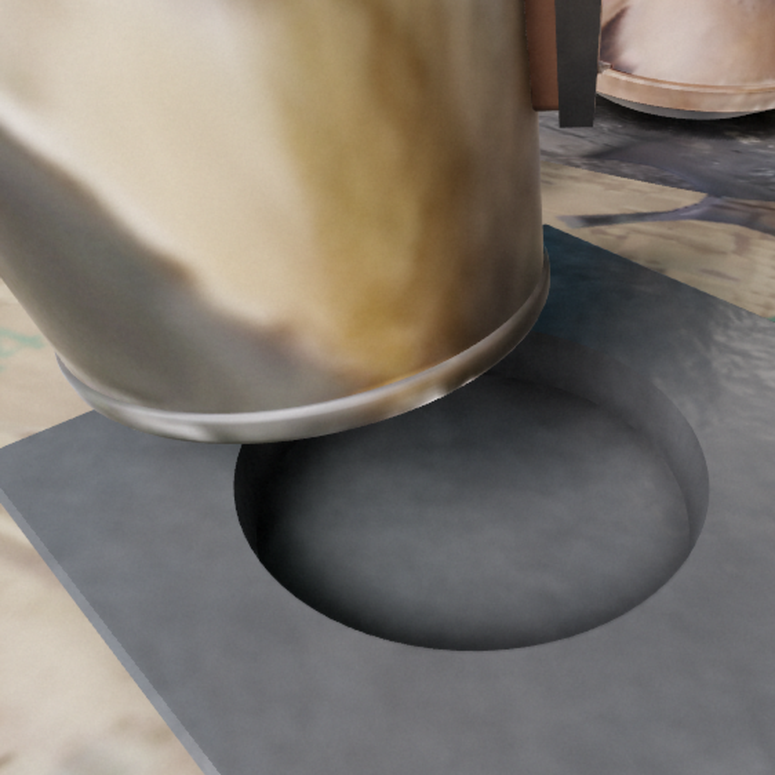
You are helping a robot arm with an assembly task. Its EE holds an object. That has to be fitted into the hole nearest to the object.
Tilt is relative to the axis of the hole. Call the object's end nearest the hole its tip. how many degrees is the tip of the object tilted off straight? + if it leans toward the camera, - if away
+2°
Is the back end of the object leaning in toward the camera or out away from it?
away
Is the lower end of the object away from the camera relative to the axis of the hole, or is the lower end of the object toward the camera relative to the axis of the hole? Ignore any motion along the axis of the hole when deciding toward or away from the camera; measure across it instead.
away
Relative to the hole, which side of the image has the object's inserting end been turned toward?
Right
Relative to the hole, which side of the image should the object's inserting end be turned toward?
Left
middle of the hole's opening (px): [479, 447]
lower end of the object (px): [323, 304]
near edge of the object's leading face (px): [315, 447]
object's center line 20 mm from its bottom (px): [273, 152]
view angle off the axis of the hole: 49 deg
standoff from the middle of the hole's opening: 16.2 mm
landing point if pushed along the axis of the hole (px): [342, 393]
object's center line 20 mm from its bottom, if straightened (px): [291, 152]
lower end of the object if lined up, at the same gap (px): [479, 357]
